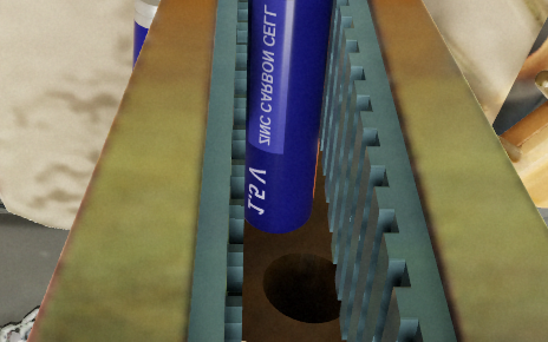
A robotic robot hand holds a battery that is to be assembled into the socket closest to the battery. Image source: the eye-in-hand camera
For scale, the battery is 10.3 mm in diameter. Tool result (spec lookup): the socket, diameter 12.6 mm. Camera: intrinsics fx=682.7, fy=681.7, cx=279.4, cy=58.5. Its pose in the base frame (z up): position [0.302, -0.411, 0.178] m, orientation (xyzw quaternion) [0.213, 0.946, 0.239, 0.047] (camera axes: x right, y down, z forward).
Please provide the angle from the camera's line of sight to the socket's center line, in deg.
45°
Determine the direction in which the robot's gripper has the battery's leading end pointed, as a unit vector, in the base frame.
[0.46, 0.88, -0.11]
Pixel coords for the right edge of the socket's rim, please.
[352, 296]
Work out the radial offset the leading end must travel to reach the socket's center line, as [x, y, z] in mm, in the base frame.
[-4.4, 2.9, 7.4]
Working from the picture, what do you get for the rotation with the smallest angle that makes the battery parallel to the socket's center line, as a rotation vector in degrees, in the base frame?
[5, -3, -6]
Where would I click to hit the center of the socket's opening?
[307, 286]
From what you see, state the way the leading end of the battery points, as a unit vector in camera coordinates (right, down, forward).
[-0.05, 0.83, 0.56]
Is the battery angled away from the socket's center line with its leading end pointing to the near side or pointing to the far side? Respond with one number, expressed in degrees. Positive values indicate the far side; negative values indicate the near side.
7
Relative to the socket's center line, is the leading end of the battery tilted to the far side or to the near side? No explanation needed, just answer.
far side
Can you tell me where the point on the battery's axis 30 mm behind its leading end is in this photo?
[287, 29]
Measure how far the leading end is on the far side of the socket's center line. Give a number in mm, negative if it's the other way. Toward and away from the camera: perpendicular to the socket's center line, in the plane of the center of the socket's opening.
6
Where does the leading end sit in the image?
[276, 208]
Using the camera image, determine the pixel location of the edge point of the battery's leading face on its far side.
[281, 183]
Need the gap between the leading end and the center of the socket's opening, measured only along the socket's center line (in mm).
7 mm
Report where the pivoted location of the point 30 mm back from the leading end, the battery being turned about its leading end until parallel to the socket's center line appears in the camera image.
[310, 18]
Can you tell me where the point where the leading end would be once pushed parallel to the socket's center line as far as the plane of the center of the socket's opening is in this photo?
[269, 244]
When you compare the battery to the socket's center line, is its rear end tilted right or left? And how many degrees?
left, 4°
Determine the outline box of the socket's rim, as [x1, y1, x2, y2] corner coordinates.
[262, 253, 352, 323]
